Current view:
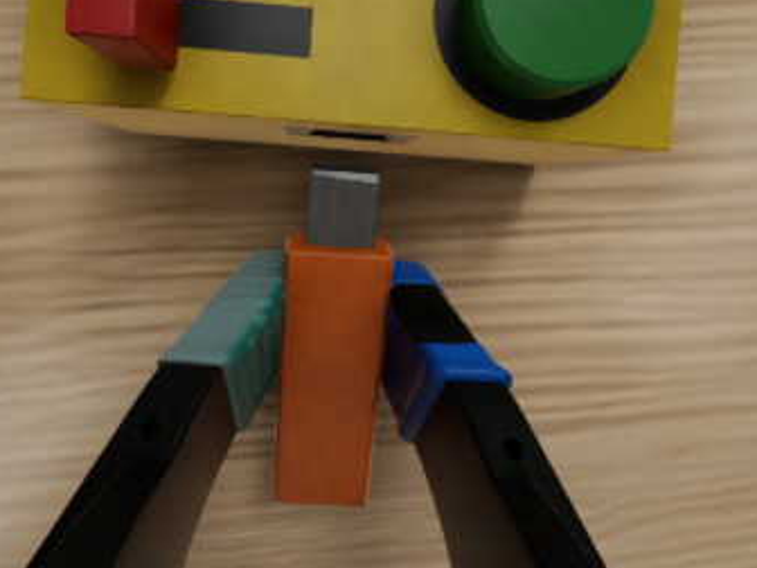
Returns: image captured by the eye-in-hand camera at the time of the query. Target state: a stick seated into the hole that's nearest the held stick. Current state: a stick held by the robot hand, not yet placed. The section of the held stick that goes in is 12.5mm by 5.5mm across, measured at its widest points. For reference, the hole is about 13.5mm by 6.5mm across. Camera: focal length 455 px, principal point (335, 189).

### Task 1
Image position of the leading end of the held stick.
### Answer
(345, 168)
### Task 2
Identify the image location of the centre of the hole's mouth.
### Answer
(349, 135)
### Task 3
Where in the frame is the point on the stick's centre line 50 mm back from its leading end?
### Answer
(326, 404)
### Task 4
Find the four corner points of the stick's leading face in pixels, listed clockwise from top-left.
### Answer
(311, 163), (378, 167), (381, 174), (309, 169)
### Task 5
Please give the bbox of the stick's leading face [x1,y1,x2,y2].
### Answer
[309, 163, 381, 174]
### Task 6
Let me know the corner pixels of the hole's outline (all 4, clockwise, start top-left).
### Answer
(310, 130), (390, 136), (384, 140), (310, 134)
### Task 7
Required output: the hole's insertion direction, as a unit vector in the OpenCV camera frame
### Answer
[0.07, -1.00, 0.00]
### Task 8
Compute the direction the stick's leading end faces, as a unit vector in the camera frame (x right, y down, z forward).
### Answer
[0.07, -0.96, -0.25]
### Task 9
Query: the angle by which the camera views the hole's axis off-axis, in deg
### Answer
83 degrees
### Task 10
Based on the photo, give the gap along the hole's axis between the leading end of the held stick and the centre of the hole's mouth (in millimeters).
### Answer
6.4 mm
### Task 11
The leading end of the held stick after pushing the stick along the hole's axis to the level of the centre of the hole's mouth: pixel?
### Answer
(347, 132)
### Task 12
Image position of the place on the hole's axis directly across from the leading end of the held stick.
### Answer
(346, 169)
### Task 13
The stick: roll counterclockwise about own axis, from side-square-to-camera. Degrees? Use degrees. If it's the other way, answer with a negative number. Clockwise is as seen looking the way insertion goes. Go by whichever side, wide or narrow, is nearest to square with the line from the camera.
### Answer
-2
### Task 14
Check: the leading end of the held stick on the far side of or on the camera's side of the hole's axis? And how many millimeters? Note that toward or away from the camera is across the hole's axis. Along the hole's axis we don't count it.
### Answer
Unclear from this view: somewhere between 15.0 mm to the camera's side and 1.0 mm to the far side. I'd look again from closer, or from another side.
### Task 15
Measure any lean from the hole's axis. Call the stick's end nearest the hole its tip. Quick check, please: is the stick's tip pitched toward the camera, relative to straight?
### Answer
Yes
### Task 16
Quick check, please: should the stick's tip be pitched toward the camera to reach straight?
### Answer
No
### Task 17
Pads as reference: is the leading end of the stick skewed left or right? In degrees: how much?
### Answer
0 degrees
